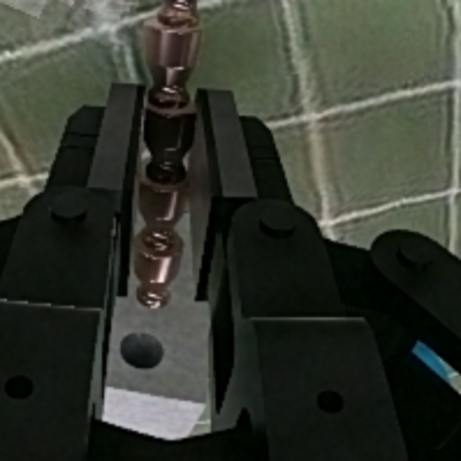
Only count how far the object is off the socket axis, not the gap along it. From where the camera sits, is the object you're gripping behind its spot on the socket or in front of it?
In front

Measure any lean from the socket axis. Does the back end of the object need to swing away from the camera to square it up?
No

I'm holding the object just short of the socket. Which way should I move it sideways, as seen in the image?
Right.

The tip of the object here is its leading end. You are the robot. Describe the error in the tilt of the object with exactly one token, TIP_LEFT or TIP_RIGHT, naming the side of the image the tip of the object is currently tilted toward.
TIP_RIGHT

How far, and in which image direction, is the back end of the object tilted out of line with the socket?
10° to the left

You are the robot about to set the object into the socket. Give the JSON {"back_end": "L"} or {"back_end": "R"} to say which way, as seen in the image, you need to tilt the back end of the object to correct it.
{"back_end": "R"}
